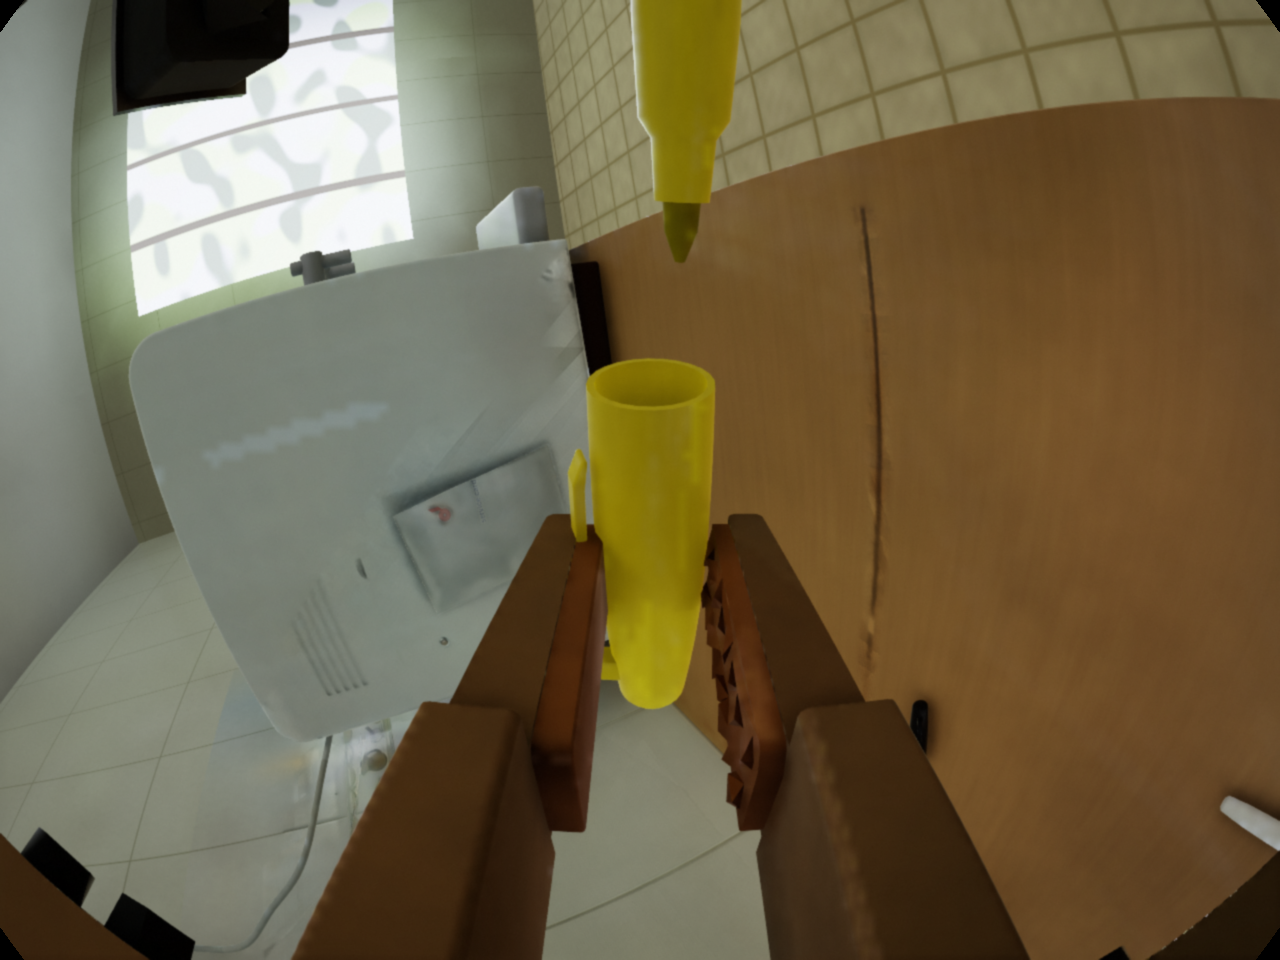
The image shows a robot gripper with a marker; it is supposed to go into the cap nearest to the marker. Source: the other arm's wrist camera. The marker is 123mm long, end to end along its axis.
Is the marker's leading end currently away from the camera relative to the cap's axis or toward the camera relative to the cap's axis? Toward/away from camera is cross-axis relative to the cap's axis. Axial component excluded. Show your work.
Leading end at [679, 261], cap at [650, 381]
Gap along the axis ≈ 12.1 mm
Pushed straight in, it lands at [678, 375]
Its miss has a component of 6.3 px away from the camera
Scale that way ≈ 3.8 px/mm
Offset = 6.3 / 3.8 = 1.7 mm
So: away
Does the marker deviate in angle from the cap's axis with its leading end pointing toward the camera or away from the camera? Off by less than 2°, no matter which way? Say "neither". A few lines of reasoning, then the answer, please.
Leading end at [679, 261]
20 mm back along its center line: [685, 58]
If it were straight, that would be at [679, 57]
The difference has a component of 0.3 px away from the camera
At about 1.94 px/mm, that's 0.3 / 1.94 = 0.2 mm
Its rear end leans asin(0.2 / 20) = 1° that way, so its leading end points toward the camera
So: neither
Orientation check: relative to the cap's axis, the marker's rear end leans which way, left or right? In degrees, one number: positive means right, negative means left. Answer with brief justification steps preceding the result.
Leading end at [679, 261]
20 mm back along its center line: [685, 58]
If it were straight, that would be at [679, 57]
The difference has a component of 5.9 px right
At about 11.22 px/mm, that's 5.9 / 11.22 = 0.5 mm
Its rear end leans asin(0.5 / 20) = 1° that way, so its leading end points left
So: 1
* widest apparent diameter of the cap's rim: 113 px
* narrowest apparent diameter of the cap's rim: 45 px
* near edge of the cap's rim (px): [649, 406]
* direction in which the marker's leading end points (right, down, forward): [-0.01, 0.83, 0.55]
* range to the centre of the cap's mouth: 5.5 cm
